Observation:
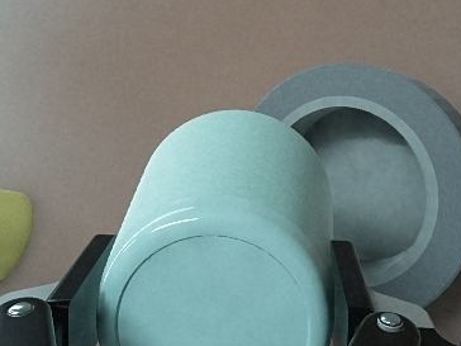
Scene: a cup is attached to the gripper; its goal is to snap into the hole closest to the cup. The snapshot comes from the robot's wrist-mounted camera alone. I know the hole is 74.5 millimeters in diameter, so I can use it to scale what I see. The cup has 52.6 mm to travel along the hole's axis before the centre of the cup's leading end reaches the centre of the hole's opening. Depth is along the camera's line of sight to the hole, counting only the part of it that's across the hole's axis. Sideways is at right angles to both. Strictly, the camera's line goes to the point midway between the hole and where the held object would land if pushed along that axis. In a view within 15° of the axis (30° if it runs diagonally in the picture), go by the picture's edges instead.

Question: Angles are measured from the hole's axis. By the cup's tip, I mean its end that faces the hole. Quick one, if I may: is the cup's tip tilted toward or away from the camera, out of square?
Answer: Away
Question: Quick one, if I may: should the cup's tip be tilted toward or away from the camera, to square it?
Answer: Toward
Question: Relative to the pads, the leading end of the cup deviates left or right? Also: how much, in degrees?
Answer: 0 deg
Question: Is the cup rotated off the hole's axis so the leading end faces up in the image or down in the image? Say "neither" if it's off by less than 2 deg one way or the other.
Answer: up
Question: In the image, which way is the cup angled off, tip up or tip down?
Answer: Tip up
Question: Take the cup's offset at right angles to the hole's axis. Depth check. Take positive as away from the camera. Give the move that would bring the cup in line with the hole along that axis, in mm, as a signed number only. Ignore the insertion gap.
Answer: -23.0
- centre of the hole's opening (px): (341, 189)
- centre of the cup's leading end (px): (235, 204)
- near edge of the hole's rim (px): (419, 162)
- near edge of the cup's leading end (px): (321, 161)
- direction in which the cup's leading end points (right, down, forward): [0.02, -0.09, 1.00]
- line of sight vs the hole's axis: 20 deg
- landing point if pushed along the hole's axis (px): (290, 187)
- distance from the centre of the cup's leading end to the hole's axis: 24.6 mm
